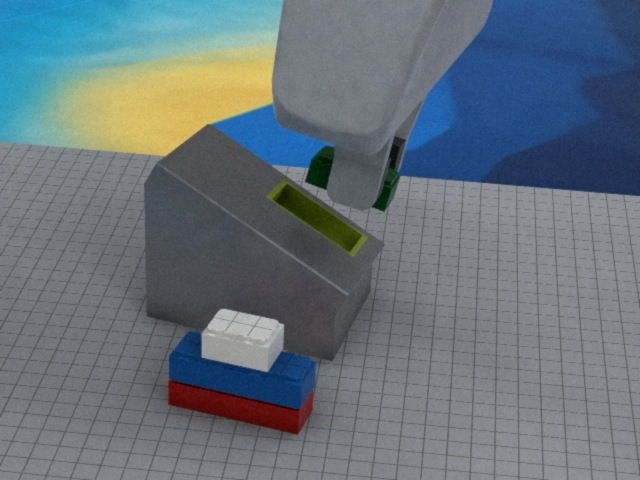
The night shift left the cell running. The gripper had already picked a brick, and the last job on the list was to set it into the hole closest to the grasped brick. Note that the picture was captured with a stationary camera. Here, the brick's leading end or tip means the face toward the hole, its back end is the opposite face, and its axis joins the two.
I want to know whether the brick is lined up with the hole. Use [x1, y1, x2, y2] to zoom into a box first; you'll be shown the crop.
[190, 70, 420, 300]
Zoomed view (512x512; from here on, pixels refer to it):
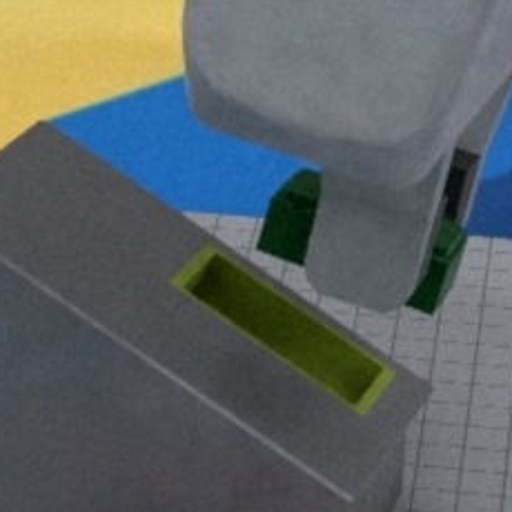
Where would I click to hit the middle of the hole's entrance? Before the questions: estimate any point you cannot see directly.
[284, 328]
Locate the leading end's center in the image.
[354, 268]
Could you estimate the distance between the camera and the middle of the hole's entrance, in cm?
57.5 cm
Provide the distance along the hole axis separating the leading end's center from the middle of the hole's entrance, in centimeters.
1.7 cm
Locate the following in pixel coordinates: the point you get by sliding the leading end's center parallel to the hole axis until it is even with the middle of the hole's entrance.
[303, 347]
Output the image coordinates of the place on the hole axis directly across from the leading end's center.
[335, 249]
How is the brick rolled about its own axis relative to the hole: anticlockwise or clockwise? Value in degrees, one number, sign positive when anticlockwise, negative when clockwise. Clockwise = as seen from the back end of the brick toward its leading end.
1
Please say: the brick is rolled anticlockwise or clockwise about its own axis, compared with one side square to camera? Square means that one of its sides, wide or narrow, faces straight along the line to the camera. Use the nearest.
clockwise
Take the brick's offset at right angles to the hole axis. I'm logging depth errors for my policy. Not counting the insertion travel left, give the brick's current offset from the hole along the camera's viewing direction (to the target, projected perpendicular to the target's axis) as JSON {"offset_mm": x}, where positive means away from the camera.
{"offset_mm": -2}
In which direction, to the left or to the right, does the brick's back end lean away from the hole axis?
left
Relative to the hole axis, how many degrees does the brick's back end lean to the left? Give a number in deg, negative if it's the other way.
15
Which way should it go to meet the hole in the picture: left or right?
Left
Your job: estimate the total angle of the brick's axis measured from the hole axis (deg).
15°
